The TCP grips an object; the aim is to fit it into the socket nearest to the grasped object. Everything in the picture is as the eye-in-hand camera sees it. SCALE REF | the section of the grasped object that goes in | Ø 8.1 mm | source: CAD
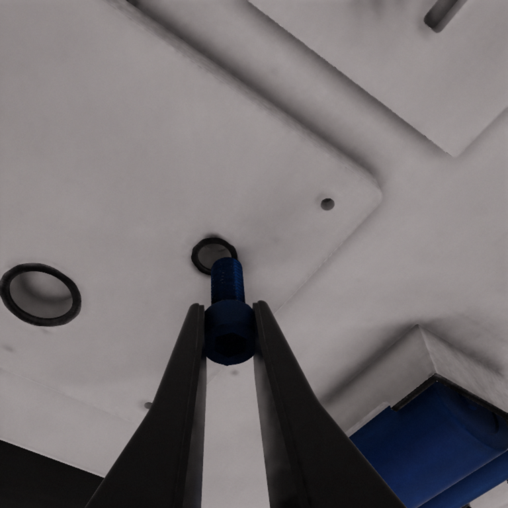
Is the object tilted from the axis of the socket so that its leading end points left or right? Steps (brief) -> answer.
Leading end at (226, 268)
20 mm back along its center line: (229, 319)
If it were straight, that would be at (223, 320)
The difference has a component of 5.8 px right
At about 4.38 px/mm, that's 5.8 / 4.38 = 1.3 mm
Its back end leans asin(1.3 / 20) = 4° that way, so its leading end points left
=> Left
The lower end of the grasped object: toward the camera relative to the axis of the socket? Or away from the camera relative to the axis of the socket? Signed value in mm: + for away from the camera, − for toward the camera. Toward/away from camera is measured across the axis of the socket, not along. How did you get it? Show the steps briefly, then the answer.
Leading end at (226, 268), socket at (214, 257)
Gap along the axis ≈ 1.8 mm
Pushed straight in, it lands at (226, 264)
Its miss has a component of 5.9 px away from the camera
Scale that way ≈ 3.13 px/mm
Offset = 5.9 / 3.13 = 1.9 mm
=> 1.9
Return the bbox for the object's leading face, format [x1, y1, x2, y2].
[210, 255, 242, 281]
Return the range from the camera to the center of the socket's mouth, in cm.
13.8 cm
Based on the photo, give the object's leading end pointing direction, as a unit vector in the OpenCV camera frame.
[-0.07, -0.56, 0.82]
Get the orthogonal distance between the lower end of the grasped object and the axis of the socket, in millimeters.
3.8 mm
